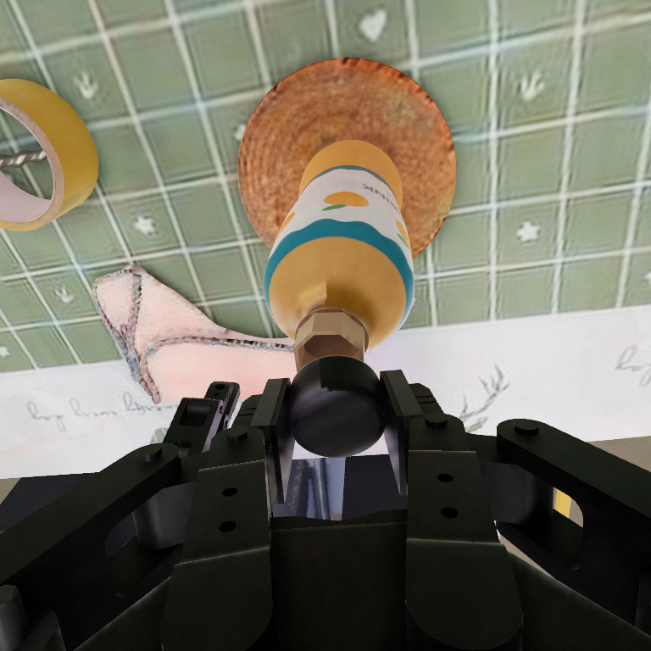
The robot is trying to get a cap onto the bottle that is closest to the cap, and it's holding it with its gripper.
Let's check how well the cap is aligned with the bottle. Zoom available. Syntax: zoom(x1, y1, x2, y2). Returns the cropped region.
zoom(280, 290, 430, 440)
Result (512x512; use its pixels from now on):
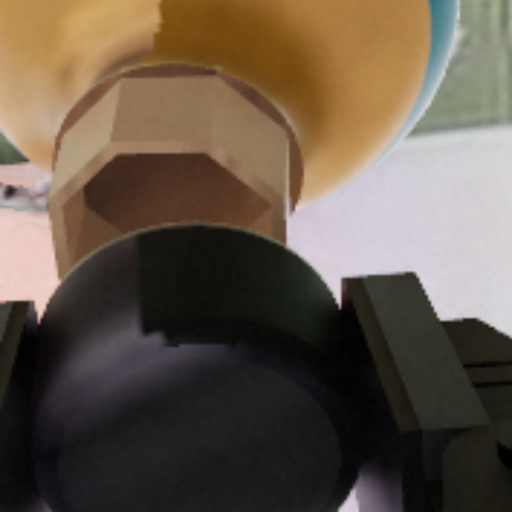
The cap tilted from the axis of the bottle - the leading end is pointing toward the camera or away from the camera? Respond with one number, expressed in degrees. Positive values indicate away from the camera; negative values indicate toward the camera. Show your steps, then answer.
If it were straight, the cap would be seen about 41° from end-on
It's seen about 39° from end-on
Its tail end leans 41 - 39 = 2° toward the camera, so its leading end points away from the camera
=> 2
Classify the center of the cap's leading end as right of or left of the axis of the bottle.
Right
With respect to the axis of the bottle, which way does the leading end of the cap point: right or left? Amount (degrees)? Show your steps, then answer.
Leading end at (189, 337)
10 mm back along its center line: (194, 407)
If it were straight, that would be at (182, 409)
The difference has a component of 12.1 px right
At about 10.91 px/mm, that's 12.1 / 10.91 = 1.1 mm
Its tail end leans asin(1.1 / 10) = 6° that way, so its leading end points left
=> 6° left
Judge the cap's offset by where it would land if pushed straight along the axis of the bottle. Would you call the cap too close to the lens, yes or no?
No
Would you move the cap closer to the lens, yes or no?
Yes
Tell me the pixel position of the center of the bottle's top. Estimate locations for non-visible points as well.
(167, 240)
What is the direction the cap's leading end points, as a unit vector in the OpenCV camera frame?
[-0.03, -0.52, 0.85]
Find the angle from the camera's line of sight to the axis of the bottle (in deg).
38
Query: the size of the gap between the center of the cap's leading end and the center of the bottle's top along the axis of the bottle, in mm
5.4
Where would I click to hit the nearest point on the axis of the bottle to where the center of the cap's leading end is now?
(162, 274)
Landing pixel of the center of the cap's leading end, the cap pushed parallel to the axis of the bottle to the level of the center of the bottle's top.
(193, 301)
